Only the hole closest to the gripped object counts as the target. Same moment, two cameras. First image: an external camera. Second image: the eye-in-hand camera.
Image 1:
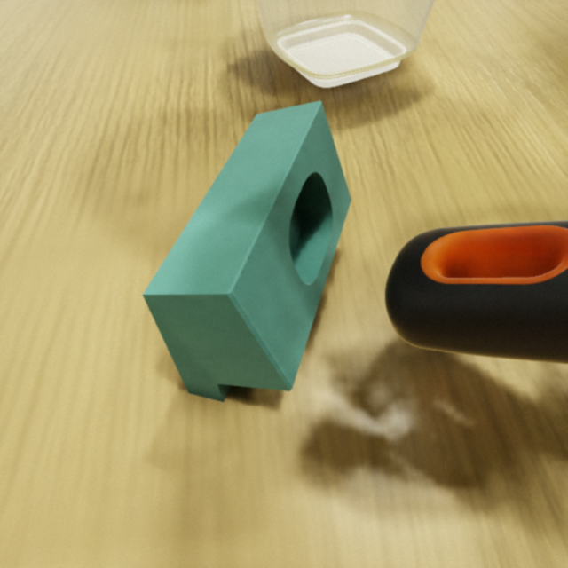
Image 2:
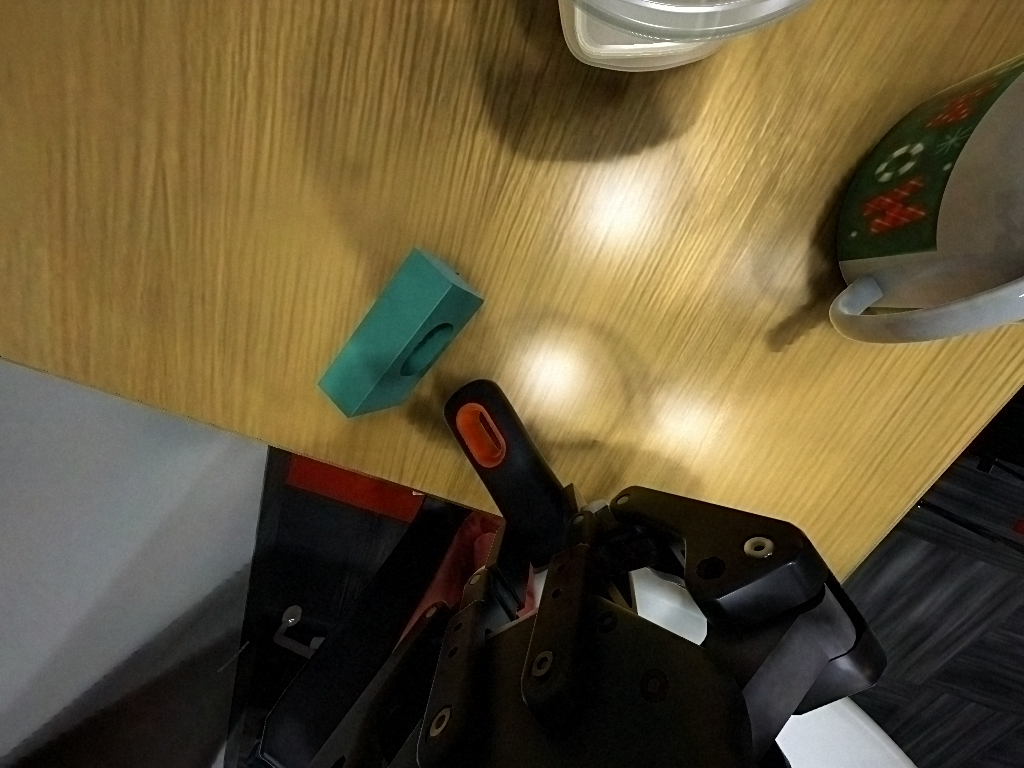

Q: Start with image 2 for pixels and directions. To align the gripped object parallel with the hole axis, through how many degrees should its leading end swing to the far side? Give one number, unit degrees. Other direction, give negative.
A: 0
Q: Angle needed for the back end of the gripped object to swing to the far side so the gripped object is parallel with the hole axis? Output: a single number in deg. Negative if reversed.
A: 0
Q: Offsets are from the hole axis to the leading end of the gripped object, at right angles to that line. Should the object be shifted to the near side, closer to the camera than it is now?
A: Yes
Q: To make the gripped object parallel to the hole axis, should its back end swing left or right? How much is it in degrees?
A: right, 11°
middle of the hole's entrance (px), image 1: [313, 226]
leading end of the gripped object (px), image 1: [395, 282]
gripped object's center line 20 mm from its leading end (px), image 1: [464, 287]
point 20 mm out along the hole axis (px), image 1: [376, 221]
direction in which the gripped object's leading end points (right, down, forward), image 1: [-0.80, -0.08, 0.59]
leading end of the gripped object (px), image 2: [462, 388]
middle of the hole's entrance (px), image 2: [427, 350]
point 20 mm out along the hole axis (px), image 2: [452, 376]
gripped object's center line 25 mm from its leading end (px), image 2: [485, 424]
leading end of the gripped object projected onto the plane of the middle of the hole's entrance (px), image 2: [435, 360]
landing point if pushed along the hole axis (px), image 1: [323, 283]
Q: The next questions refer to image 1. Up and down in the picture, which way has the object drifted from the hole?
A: Down
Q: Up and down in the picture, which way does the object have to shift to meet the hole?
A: Up
